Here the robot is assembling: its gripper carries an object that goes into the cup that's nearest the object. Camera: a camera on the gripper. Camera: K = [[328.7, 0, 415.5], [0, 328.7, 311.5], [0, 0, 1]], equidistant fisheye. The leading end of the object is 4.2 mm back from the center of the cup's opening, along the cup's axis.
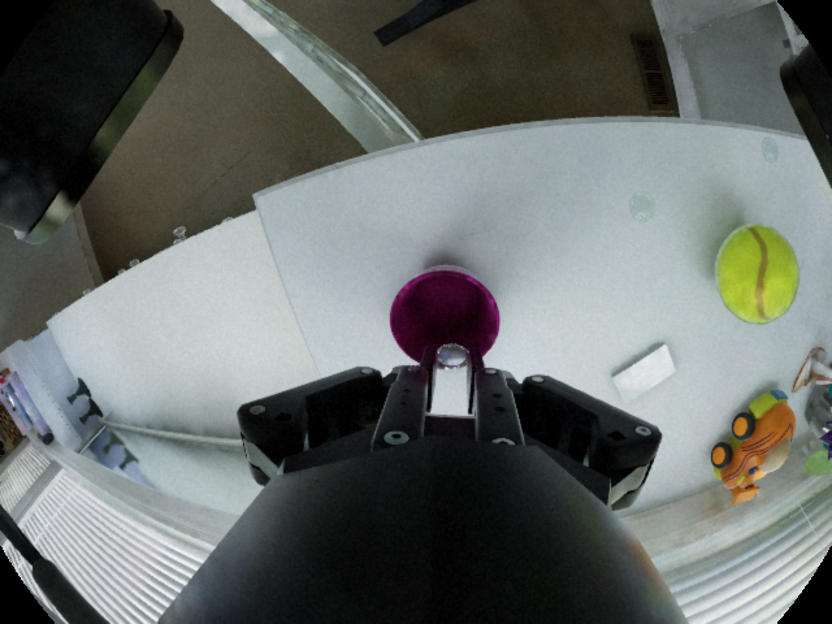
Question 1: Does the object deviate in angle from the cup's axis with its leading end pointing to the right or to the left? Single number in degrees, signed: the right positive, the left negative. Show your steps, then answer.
Leading end at x=452, y=355
10 mm back along its center line: x=451, y=368
If it were straight, that would be at x=451, y=366
The difference has a component of 0.3 px to the right
At about 1.96 px/mm, that's 0.3 / 1.96 = 0.2 mm
Its rear end leans asin(0.2 / 10) = 1° that way, so its leading end points to the left
Answer: -1
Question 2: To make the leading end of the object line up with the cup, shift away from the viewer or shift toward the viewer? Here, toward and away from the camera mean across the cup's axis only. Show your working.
Leading end at x=452, y=355, cup at x=444, y=324
Gap along the axis ≈ 4.2 mm
Pushed straight in, it lands at x=452, y=351
Its miss has a component of 26.3 px away from the viewer
Scale that way ≈ 1.62 px/mm
Offset = 26.3 / 1.62 = 16.2 mm
Answer: Toward
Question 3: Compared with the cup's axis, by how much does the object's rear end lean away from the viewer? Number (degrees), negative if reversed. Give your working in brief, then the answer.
If it were straight, the object would be seen about 33° from end-on
It's seen about 42° from end-on
Its rear end leans 42 - 33 = 9° away from the viewer, so its leading end points toward the viewer
Answer: +9
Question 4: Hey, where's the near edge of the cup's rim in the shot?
x=447, y=275
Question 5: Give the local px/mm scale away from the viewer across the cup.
1.7
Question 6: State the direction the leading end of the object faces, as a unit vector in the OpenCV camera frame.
[0.11, -0.56, 0.82]
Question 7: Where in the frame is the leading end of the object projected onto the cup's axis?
x=443, y=328
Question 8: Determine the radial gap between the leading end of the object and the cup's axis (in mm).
17.1 mm
